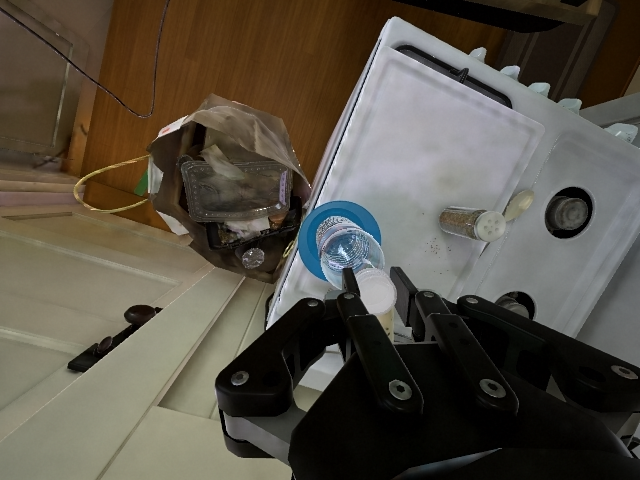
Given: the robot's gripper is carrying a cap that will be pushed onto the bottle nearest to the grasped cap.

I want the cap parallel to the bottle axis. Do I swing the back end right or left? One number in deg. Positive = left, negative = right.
-4
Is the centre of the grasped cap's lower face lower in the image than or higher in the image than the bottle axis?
Higher
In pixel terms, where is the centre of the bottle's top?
(363, 277)
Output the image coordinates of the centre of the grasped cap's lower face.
(371, 288)
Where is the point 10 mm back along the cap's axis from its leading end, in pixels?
(374, 293)
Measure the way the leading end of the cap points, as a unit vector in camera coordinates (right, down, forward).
[0.01, -0.15, 0.99]
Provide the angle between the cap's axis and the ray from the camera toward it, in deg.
22
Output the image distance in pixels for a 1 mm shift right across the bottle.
1.2
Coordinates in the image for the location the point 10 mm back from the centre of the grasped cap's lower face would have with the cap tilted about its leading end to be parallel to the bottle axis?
(375, 294)
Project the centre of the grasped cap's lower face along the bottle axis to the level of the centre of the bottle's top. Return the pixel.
(360, 272)
